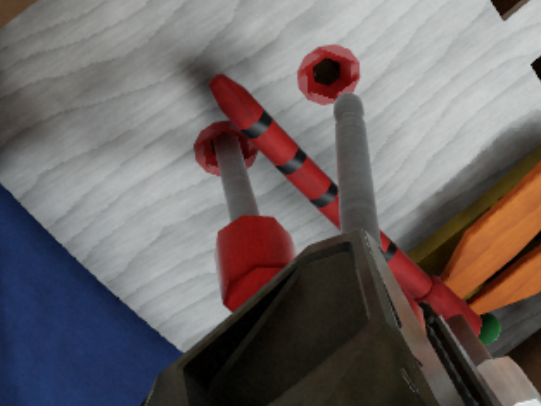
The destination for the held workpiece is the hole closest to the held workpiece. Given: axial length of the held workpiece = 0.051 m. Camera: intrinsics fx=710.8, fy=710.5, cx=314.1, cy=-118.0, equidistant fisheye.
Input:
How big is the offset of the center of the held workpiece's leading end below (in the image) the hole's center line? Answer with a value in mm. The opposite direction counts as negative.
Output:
-1.9

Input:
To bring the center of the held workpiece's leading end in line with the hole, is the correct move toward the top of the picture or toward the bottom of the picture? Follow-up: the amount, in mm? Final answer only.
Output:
Down, 1.9 mm

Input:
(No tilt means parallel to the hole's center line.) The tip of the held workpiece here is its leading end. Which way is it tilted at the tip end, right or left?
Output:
right

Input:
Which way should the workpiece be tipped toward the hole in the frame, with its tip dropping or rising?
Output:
dropping

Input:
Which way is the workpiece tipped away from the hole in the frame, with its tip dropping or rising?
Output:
rising

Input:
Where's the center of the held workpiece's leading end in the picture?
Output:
[347, 96]

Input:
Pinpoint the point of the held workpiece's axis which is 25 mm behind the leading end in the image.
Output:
[358, 211]

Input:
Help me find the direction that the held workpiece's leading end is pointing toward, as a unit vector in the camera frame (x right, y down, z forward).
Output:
[-0.01, -0.23, 0.97]

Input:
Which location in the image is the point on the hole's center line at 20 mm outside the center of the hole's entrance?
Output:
[365, 128]

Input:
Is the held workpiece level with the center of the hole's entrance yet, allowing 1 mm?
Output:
No

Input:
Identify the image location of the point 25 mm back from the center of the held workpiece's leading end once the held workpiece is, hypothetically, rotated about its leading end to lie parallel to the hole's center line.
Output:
[408, 181]

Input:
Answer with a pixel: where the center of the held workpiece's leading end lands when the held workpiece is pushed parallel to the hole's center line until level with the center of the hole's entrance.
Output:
[324, 64]
